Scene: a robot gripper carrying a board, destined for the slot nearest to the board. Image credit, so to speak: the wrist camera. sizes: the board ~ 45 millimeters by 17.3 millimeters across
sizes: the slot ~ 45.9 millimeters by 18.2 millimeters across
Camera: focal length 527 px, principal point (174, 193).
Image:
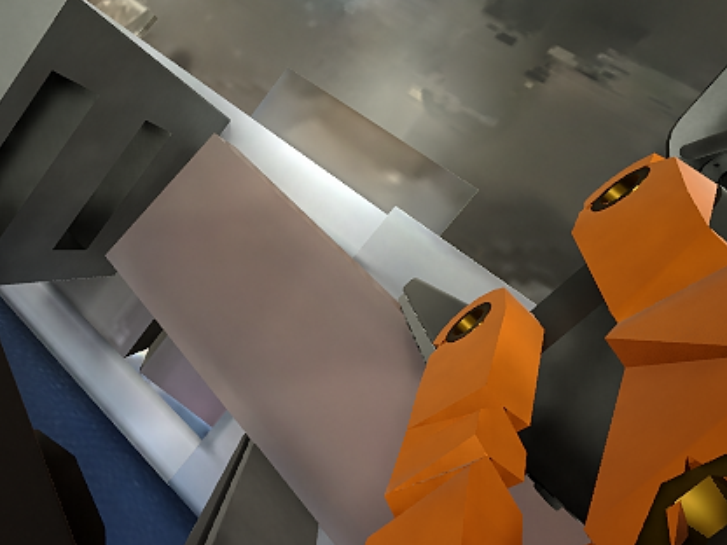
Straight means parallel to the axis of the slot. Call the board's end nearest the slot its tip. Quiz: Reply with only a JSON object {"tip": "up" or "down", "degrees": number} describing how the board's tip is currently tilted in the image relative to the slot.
{"tip": "up", "degrees": 6.2}
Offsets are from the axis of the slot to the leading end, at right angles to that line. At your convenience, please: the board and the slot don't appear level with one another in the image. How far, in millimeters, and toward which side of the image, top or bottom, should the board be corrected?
Toward the bottom, 8.8 mm
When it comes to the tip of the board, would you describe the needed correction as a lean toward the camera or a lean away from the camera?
Toward
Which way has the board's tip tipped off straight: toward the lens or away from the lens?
Away from the lens, by 2.1°.
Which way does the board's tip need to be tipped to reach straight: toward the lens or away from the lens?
Toward the lens, by 2.1°.
